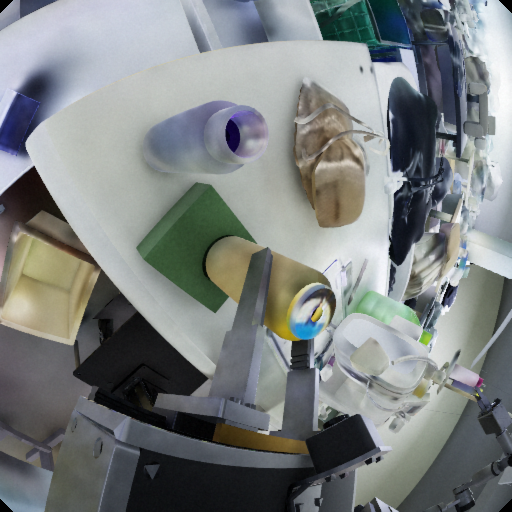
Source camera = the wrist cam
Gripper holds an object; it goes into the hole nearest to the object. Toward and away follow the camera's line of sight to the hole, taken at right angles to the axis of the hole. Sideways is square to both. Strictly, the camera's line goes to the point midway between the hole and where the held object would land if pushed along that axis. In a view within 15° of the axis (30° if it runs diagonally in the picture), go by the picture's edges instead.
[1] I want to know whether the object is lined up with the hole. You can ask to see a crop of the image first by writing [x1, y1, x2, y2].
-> [170, 170, 360, 360]
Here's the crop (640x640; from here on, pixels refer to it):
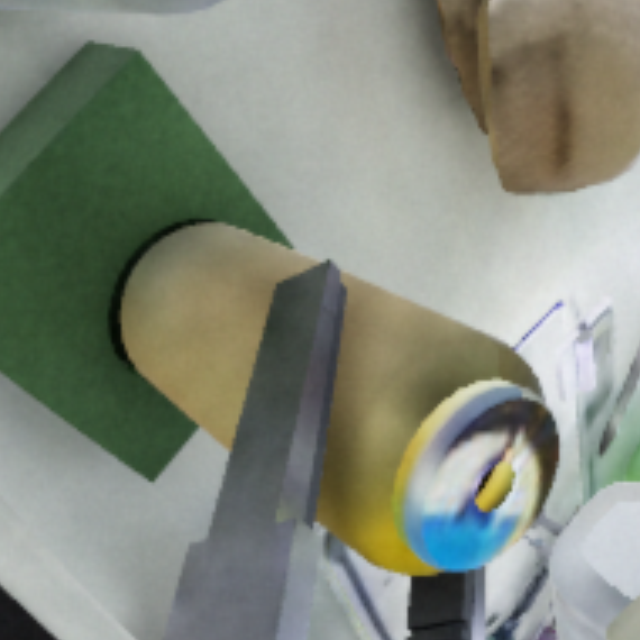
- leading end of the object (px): [199, 307]
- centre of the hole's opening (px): [187, 304]
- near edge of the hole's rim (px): [125, 264]
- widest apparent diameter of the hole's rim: 177 px
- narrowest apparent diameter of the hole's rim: 139 px
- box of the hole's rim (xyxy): [109, 218, 259, 385]
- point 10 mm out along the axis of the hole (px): [207, 316]
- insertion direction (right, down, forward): [-0.61, -0.32, 0.72]
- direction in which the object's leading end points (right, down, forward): [-0.51, -0.24, 0.83]
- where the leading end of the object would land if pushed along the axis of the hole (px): [189, 301]
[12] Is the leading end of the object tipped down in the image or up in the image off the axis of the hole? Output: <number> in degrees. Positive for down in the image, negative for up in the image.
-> 0.4
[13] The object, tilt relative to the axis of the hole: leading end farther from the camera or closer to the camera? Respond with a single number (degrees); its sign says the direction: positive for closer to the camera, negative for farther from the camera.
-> -9.9
